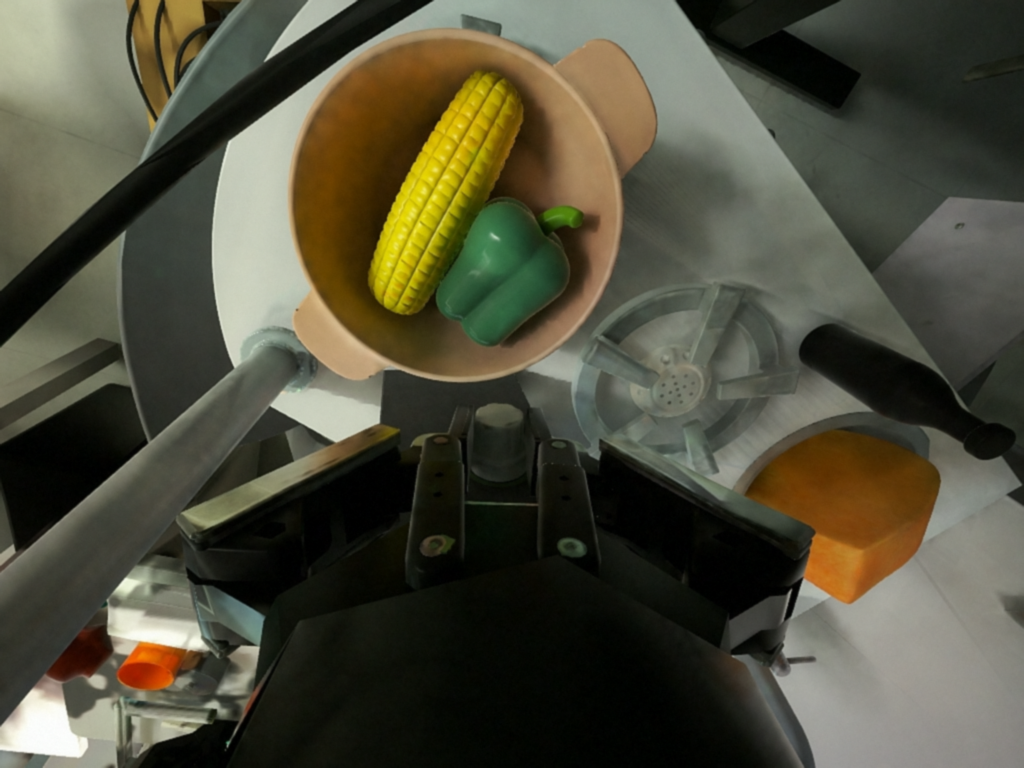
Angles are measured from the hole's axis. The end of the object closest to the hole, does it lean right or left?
It leans right.

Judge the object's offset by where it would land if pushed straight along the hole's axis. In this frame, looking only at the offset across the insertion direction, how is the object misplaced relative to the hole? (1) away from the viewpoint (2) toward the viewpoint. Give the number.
2
